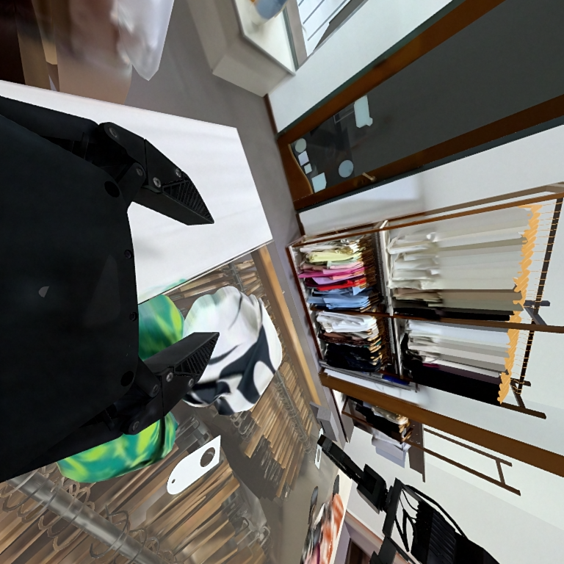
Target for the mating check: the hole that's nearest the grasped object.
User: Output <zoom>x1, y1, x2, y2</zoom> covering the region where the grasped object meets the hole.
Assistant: <zoom>280, 390, 380, 490</zoom>
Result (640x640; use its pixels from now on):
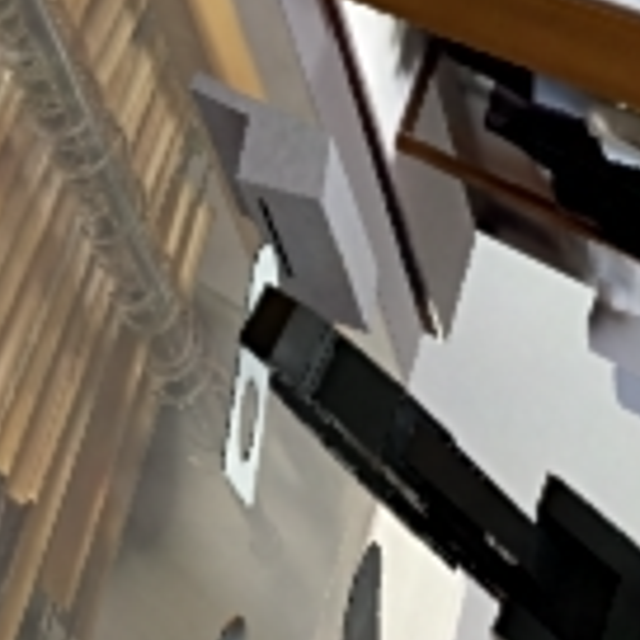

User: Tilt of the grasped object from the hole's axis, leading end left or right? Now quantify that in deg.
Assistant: left, 2°

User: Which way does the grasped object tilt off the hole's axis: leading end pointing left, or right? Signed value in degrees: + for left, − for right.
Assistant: 2

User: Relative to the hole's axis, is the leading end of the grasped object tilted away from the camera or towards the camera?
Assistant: towards

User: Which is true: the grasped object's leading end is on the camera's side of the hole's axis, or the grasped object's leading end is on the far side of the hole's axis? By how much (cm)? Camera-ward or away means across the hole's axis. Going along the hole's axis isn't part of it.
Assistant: Hard to tell from this view: somewhere between 0.80 cm to the camera's side and 1.20 cm to the far side. A closer look or another angle would help.

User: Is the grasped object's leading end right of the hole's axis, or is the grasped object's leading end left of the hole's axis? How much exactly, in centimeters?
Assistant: left, 0.17 cm
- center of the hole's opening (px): (276, 238)
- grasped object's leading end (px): (270, 248)
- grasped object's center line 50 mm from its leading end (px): (252, 377)
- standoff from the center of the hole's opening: 0.24 cm
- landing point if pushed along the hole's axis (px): (271, 242)
